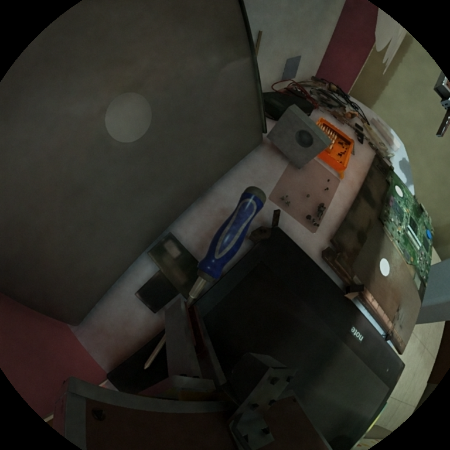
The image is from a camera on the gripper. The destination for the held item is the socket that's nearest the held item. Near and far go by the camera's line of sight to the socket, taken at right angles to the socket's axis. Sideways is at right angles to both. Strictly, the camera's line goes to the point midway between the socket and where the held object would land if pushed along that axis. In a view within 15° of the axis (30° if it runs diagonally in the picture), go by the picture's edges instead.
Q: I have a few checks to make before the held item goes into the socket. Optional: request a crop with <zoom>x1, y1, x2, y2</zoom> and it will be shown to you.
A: <zoom>170, 130, 340, 300</zoom>
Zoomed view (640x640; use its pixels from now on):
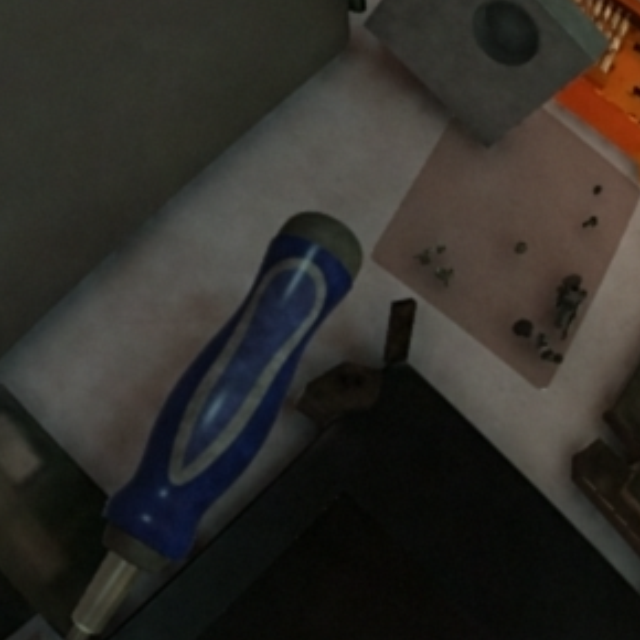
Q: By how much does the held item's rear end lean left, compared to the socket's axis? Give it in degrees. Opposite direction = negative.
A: -12
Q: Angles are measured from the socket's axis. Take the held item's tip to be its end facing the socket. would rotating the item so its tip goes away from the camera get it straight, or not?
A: yes
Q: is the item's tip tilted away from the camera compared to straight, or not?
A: no
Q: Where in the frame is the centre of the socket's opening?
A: [505, 32]
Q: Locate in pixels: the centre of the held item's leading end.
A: [332, 229]
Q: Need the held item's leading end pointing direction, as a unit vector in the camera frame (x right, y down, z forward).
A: [0.52, -0.81, 0.26]
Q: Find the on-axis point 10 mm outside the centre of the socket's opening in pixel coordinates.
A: [494, 42]
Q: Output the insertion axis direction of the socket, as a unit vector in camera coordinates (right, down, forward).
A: [0.65, -0.66, 0.36]
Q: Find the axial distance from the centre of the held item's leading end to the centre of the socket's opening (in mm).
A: 122.9 mm
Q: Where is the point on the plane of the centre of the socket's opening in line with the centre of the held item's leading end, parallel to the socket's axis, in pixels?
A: [516, 42]
